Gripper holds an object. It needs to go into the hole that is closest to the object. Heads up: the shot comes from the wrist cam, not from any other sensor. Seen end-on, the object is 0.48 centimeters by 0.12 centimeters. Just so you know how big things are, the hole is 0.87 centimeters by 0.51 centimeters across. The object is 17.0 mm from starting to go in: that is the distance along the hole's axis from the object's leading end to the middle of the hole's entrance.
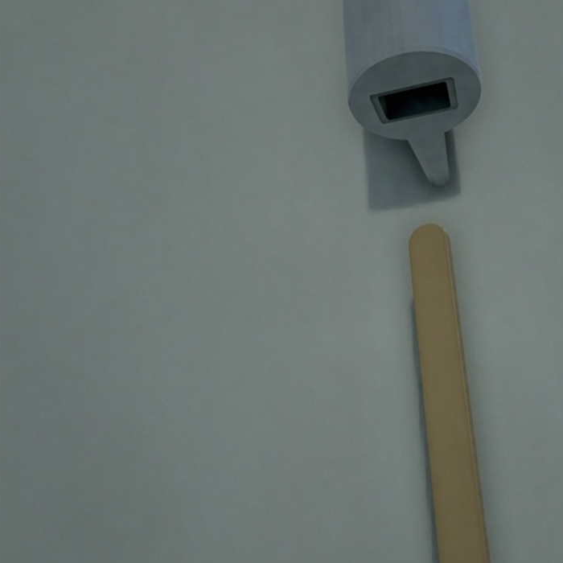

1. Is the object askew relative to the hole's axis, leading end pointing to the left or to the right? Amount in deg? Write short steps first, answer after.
Leading end at (427,225)
30 mm back along its center line: (458,511)
If it were straight, that would be at (457,511)
The difference has a component of 1.8 px to the right
At about 10.28 px/mm, that's 1.8 / 10.28 = 0.2 mm
Its tail end leans asin(0.2 / 30) = 0° that way
Answer: 0 deg

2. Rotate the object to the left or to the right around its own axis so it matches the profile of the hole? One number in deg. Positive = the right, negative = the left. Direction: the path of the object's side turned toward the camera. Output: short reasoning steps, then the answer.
Across its leading end, its midline runs from (409,230) to (445,220)
Matched to the hole, that would run from (408,228) to (446,222)
So it's rolled about 13° to the left
Answer: 13
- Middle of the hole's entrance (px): (415,102)
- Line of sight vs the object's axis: 69 deg
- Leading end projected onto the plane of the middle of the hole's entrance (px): (414,101)
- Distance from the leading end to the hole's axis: 0.1 mm
